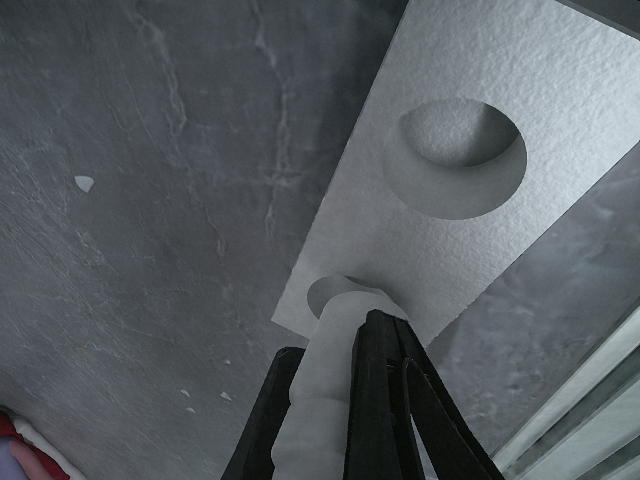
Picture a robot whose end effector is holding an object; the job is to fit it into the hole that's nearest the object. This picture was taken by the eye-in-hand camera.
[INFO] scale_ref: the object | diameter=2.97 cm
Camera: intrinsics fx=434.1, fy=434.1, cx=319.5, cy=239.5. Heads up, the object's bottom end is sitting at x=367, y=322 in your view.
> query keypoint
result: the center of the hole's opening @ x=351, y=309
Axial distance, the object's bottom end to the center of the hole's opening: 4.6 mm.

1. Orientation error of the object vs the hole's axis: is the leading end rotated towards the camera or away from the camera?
Away
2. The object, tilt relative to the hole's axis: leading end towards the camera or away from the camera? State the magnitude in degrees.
6° away
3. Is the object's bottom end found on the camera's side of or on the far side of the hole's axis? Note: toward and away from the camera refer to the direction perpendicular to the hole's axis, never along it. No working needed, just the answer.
Camera's side
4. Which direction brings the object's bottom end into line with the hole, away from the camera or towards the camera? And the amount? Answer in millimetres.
2 mm away
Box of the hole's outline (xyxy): [306, 275, 398, 339]
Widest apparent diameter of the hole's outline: 96 px
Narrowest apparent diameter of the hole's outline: 58 px
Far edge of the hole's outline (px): x=343, y=335
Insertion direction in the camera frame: [0.32, -0.64, 0.70]
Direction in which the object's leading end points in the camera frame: [0.30, -0.56, 0.77]
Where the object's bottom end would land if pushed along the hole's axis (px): x=371, y=311
